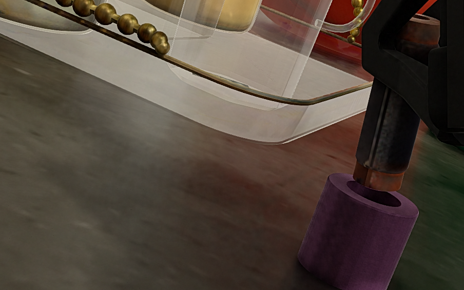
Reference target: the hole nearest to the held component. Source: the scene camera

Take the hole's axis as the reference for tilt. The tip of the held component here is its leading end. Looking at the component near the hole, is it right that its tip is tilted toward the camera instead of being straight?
No
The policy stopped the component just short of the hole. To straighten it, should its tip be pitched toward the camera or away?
Its tip should be pitched toward the camera.
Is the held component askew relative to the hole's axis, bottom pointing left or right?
right
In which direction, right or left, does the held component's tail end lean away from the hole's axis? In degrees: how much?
8° left
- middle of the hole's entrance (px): (373, 193)
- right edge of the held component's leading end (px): (400, 189)
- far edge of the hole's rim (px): (376, 186)
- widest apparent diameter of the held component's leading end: 49 px
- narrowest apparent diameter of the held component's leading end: 16 px
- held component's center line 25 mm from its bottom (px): (393, 113)
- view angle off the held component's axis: 71°
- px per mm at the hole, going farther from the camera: 0.7
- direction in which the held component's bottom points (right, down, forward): [-0.18, 0.93, 0.32]
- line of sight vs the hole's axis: 75°
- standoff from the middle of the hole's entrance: 3.7 mm
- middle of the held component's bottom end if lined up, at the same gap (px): (377, 183)
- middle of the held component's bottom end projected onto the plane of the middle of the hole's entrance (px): (372, 192)
